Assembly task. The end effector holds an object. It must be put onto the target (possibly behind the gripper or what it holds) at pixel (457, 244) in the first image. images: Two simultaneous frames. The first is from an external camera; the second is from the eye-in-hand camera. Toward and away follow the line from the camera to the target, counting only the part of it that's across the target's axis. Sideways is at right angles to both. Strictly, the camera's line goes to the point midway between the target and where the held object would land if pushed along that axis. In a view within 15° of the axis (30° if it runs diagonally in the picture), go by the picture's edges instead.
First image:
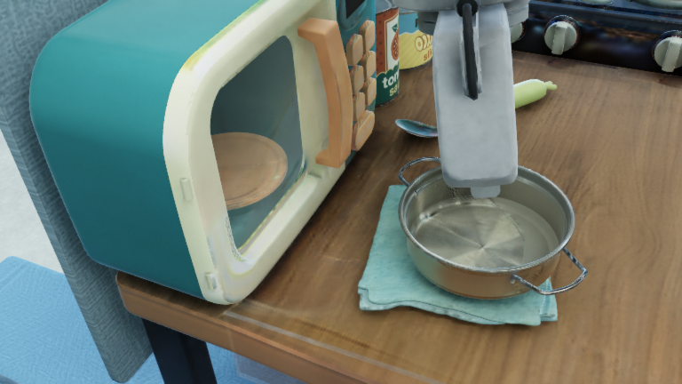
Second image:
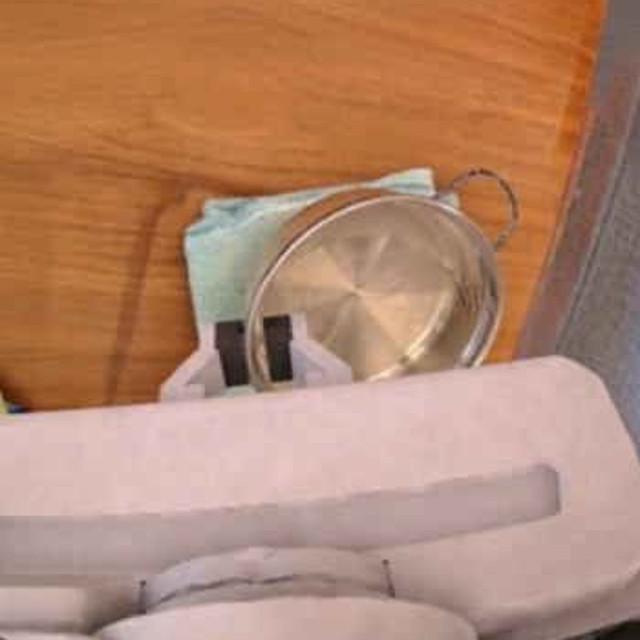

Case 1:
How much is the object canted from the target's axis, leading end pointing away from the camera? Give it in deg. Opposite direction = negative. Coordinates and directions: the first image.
0
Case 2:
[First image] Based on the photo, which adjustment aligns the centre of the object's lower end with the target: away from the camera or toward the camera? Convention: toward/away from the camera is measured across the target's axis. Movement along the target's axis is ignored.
Away
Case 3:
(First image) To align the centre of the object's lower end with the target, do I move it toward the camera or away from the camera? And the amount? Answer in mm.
Away, 6.6 mm
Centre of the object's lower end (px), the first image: (481, 248)
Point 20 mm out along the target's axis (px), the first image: (459, 220)
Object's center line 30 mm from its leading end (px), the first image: (484, 210)
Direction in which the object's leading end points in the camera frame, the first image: [0.07, 0.78, 0.62]
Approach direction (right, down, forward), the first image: [0.05, 0.78, 0.63]
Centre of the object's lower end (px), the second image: (354, 293)
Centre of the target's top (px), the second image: (334, 323)
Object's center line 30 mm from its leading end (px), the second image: (383, 330)
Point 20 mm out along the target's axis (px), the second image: (351, 347)
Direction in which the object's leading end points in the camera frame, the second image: [-0.25, -0.46, 0.85]
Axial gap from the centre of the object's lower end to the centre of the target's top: 5.4 mm
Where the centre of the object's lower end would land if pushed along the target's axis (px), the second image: (349, 288)
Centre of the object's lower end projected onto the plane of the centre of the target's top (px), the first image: (480, 254)
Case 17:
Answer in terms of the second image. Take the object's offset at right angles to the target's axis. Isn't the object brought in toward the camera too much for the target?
Yes
